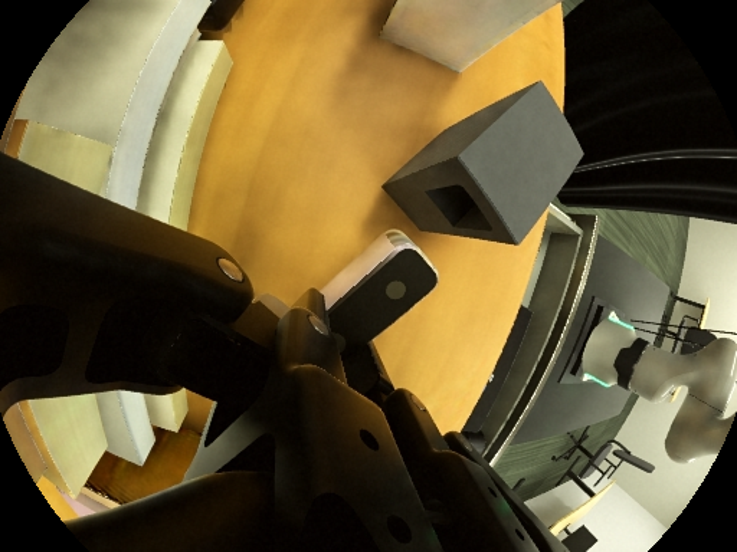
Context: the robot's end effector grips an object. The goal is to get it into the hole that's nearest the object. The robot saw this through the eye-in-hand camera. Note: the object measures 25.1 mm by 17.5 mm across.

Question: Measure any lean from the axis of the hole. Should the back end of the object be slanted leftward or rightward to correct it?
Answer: It should be slanted rightward.
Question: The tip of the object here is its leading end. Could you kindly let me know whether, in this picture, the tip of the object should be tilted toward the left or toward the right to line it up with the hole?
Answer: The tip should be tilted toward the left.
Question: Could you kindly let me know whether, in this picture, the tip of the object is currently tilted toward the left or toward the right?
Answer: The tip is tilted toward the right.
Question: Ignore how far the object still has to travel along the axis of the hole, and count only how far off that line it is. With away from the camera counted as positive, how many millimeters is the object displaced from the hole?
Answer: -2 mm
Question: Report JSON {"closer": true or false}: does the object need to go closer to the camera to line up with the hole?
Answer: {"closer": false}
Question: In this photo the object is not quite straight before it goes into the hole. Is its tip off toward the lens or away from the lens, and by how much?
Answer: Toward the lens, 10.6°
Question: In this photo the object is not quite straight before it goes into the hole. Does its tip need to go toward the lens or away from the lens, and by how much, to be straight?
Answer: Away from the lens, 10.6°
